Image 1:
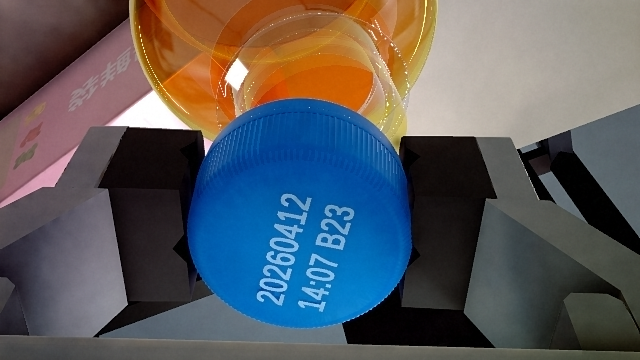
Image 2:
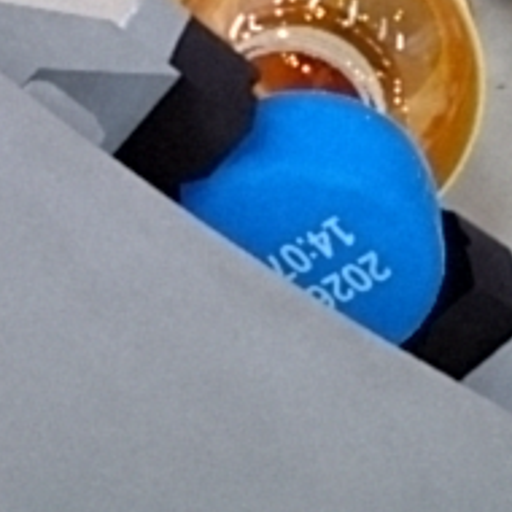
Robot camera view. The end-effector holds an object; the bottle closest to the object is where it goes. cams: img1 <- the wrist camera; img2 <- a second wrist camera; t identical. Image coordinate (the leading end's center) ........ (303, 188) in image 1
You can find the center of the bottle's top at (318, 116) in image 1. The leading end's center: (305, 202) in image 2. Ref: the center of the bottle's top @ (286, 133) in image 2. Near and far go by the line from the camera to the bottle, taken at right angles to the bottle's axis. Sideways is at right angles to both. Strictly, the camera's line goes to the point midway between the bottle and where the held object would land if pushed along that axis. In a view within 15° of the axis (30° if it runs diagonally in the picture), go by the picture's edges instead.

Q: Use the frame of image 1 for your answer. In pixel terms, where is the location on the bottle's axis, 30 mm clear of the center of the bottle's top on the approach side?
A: (363, 252)

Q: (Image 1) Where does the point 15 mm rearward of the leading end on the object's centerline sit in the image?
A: (298, 255)

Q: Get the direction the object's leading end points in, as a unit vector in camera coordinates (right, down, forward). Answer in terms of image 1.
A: [0.02, -0.52, 0.85]

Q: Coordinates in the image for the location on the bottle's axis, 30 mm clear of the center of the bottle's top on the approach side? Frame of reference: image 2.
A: (247, 211)

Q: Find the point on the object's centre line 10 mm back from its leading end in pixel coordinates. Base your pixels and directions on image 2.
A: (301, 258)

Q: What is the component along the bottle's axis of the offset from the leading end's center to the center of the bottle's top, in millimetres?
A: 16.8 mm

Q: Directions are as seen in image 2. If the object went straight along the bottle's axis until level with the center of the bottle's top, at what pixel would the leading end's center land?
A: (318, 160)

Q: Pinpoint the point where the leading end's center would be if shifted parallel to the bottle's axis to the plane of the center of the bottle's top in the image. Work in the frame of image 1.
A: (284, 118)

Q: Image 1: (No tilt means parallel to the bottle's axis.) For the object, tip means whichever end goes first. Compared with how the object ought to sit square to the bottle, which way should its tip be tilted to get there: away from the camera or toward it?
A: Toward it

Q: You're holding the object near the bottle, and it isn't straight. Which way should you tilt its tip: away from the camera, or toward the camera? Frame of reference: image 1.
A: toward

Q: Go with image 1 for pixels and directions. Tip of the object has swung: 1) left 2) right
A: 2

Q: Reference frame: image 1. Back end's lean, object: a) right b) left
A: b

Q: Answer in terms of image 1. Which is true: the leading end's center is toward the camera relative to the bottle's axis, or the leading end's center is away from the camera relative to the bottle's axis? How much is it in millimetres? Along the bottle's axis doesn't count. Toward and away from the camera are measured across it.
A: Toward, 1.3 mm

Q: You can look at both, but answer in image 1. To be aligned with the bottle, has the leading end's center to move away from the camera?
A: Yes
